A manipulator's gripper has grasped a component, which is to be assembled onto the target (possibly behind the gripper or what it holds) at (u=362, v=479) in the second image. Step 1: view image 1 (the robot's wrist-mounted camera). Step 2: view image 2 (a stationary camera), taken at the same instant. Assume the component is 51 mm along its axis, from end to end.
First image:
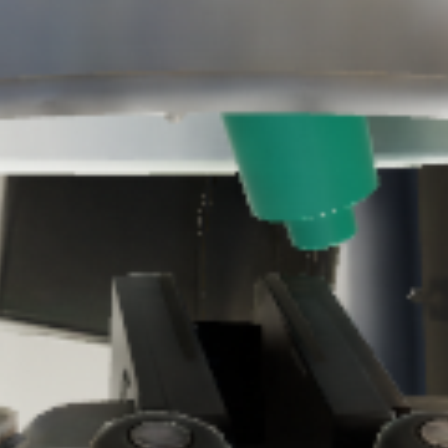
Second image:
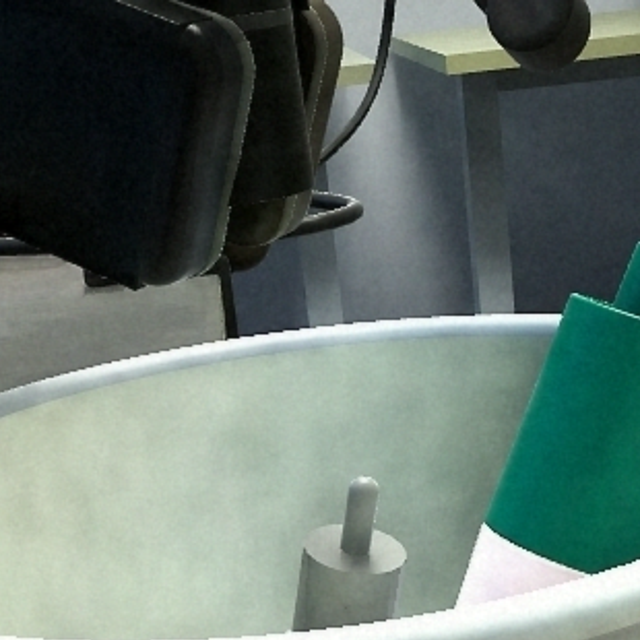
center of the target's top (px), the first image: [175, 122]
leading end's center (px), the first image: [213, 323]
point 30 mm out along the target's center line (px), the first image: [181, 373]
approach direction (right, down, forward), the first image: [-0.02, -1.00, 0.02]
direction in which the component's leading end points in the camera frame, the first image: [-0.01, -1.00, 0.03]
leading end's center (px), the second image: [242, 194]
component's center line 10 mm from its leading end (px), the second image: [224, 69]
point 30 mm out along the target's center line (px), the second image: [322, 113]
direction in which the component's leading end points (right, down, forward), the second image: [0.11, 0.92, 0.37]
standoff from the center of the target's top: 24 mm
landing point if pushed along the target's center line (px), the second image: [277, 466]
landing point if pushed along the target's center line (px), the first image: [207, 113]

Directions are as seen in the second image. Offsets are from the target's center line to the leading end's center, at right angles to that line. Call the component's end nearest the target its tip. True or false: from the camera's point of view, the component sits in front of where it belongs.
False

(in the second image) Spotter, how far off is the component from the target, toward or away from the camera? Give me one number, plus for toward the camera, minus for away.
-7 mm

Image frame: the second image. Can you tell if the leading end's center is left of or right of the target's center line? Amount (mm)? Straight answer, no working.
left, 7 mm

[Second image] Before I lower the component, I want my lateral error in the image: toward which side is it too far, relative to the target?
The left.

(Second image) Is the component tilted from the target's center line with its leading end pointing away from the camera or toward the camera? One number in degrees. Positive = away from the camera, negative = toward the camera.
1
